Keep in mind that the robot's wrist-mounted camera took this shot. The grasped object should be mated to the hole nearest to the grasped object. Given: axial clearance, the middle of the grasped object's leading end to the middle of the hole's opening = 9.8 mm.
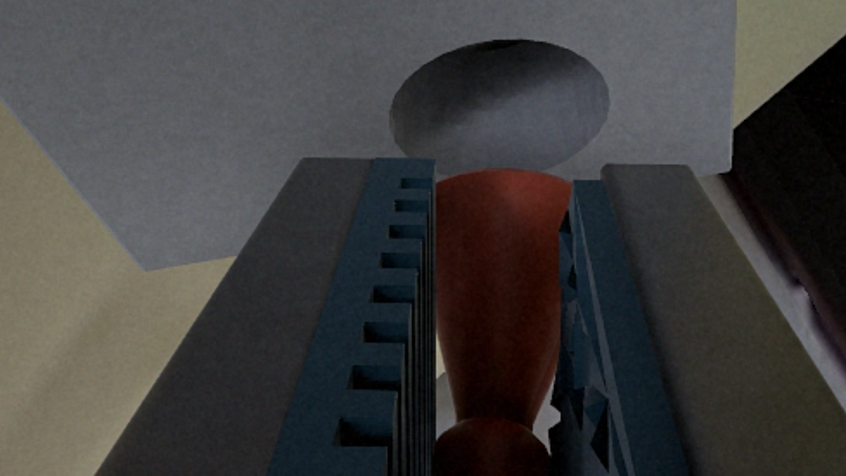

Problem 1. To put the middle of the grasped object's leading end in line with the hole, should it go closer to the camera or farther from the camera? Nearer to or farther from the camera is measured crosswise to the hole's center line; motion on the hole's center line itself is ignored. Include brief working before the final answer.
Leading end at [512, 222], hole at [499, 115]
Gap along the axis ≈ 9.8 mm
Pushed straight in, it lands at [500, 127]
Its miss has a component of 11.5 px farther from the camera
Scale that way ≈ 7.3 px/mm
Offset = 11.5 / 7.3 = 1.6 mm
=> closer

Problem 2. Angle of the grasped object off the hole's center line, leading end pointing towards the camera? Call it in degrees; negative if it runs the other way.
+2

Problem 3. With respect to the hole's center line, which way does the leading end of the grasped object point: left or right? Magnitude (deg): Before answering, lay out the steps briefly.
Leading end at [512, 222]
10 mm back along its center line: [502, 336]
If it were straight, that would be at [527, 333]
The difference has a component of 25.6 px left
At about 13.32 px/mm, that's 25.6 / 13.32 = 1.9 mm
Its rear end leans asin(1.9 / 10) = 11° that way, so its leading end points right
=> right, 11°
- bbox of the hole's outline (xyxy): [389, 39, 609, 179]
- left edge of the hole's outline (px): [389, 130]
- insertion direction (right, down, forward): [-0.08, -0.80, 0.59]
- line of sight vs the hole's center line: 51°
